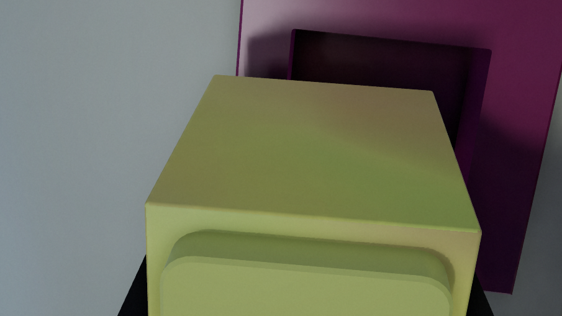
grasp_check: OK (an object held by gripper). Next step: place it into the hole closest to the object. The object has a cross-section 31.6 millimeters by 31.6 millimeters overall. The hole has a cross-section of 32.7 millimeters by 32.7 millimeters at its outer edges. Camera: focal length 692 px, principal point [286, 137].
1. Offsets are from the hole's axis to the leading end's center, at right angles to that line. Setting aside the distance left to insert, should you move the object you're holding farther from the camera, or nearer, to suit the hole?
Nearer
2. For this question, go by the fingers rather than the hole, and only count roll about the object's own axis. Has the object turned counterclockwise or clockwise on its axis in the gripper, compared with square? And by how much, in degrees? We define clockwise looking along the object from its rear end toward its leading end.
clockwise, 8 degrees
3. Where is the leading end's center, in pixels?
[314, 179]
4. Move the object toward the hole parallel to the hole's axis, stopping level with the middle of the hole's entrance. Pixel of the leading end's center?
[317, 148]
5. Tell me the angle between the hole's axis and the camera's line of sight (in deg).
18 degrees
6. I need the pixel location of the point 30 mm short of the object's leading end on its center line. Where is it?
[305, 301]
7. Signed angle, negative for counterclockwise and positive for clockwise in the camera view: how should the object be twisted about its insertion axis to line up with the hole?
2°
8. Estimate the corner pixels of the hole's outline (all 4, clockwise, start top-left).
[291, 28], [492, 49], [458, 231], [274, 210]
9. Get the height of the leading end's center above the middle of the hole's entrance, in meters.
0.0148 m
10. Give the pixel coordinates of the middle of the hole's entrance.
[378, 133]
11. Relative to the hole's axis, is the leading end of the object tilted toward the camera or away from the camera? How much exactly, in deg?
toward, 5 degrees
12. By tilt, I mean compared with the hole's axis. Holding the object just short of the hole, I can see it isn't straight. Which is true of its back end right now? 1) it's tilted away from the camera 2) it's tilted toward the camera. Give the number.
1
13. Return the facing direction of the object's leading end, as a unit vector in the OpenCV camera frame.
[0.07, -0.40, 0.91]
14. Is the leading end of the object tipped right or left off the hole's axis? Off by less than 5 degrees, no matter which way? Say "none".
none
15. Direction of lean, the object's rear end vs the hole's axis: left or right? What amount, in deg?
left, 1 degree
